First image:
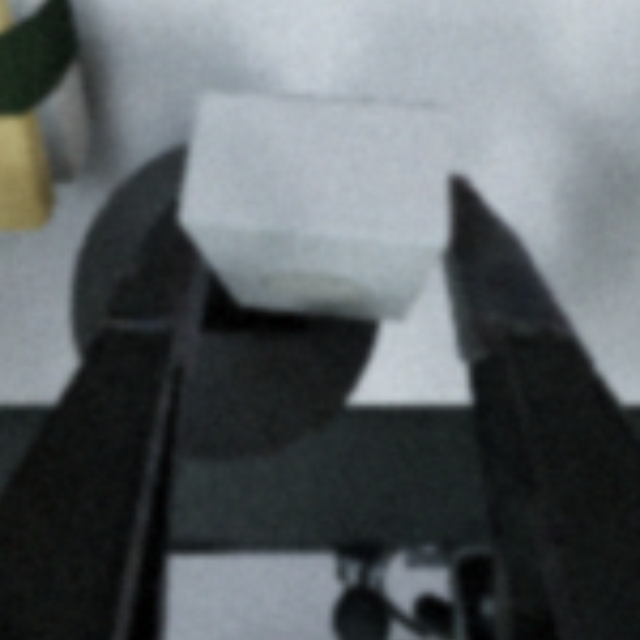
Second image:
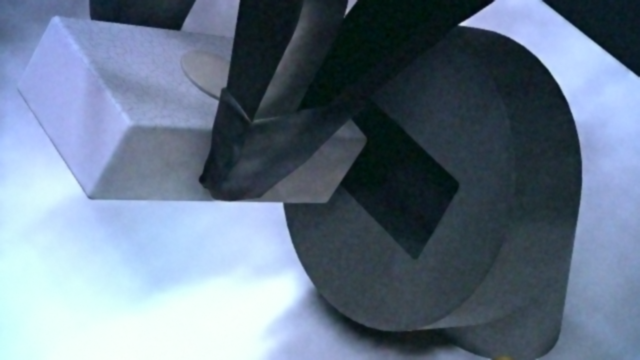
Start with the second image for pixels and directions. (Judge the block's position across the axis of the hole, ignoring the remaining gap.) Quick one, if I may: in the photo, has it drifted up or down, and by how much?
Up, 11.3 mm
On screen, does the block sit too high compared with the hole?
Yes
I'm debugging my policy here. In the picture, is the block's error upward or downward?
Upward
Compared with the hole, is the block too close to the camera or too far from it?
Too far
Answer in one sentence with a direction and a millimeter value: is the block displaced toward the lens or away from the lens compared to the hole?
It is displaced 19.9 mm away from the lens.
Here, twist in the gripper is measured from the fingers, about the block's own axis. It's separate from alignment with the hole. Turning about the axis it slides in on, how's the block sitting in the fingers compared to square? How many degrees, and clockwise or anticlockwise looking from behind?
6 degrees clockwise
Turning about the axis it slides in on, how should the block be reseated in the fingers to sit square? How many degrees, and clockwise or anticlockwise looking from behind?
6 degrees anticlockwise
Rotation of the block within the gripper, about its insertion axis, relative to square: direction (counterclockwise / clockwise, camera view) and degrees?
clockwise, 6°
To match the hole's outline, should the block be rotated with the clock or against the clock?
against
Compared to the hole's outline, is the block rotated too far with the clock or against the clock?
with
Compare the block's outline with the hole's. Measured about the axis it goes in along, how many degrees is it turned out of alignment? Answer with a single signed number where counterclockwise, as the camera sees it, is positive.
-6 degrees
